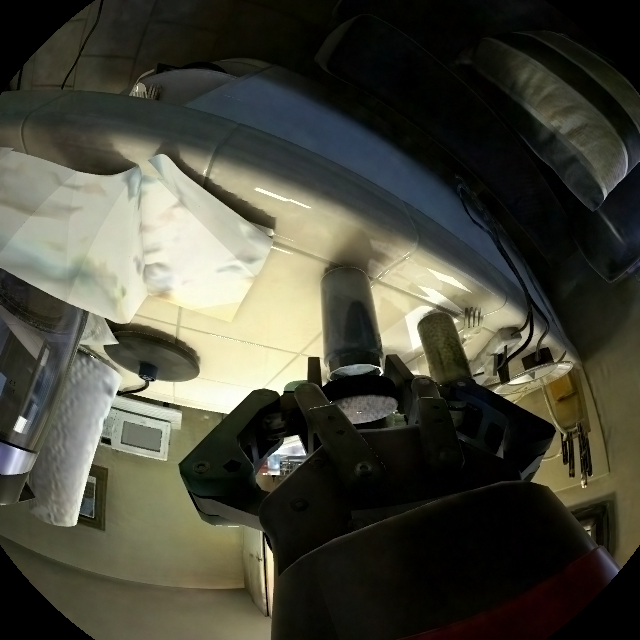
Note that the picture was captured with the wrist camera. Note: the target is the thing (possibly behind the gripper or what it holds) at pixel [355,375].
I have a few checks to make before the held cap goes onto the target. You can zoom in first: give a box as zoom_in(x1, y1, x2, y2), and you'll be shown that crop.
zoom_in(280, 250, 450, 420)
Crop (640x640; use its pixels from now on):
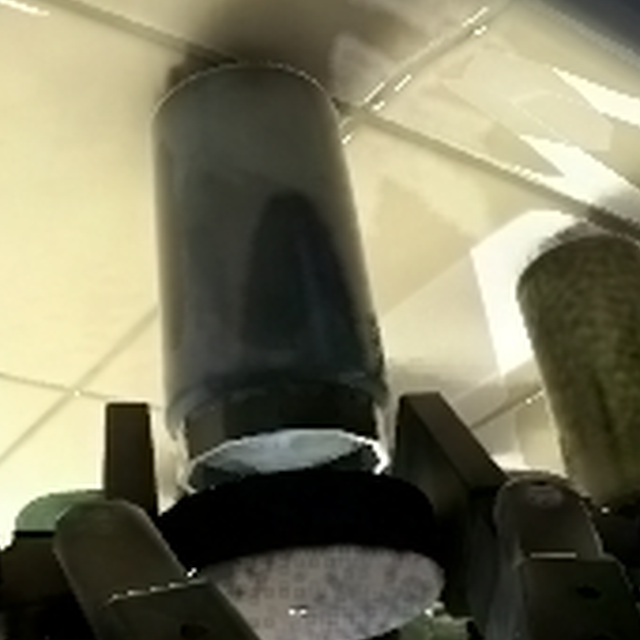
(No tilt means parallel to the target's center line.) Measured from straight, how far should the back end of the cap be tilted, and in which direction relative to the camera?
6°, away from the camera
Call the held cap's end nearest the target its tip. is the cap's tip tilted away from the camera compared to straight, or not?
yes
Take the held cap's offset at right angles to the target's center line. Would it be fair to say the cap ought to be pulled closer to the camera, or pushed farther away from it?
pushed
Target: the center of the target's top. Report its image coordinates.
[284, 473]
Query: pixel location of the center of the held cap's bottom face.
[289, 535]
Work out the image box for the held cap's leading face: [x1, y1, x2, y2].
[144, 466, 433, 588]
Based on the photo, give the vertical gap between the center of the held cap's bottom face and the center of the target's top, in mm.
19.7
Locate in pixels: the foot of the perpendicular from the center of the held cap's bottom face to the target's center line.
[295, 576]
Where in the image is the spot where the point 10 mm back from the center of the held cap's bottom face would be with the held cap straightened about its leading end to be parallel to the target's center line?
[296, 598]
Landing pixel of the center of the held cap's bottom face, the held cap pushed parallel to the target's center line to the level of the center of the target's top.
[277, 418]
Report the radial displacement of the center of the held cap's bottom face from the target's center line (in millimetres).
24.3
